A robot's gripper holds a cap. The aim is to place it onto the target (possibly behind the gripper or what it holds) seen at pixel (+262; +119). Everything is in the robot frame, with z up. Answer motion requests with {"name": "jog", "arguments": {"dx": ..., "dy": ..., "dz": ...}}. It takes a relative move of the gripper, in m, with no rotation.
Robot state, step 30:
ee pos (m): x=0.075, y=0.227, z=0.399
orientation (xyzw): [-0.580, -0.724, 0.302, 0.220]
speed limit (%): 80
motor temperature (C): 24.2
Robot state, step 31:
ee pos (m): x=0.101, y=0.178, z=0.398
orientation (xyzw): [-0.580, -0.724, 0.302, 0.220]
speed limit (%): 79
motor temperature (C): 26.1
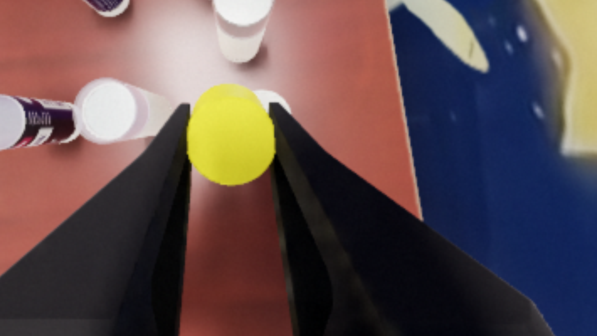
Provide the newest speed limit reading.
79%
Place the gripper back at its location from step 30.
{"name": "jog", "arguments": {"dx": -0.026, "dy": 0.049, "dz": 0.001}}
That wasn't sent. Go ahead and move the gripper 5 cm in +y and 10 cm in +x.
{"name": "jog", "arguments": {"dx": 0.100, "dy": 0.050, "dz": 0.000}}
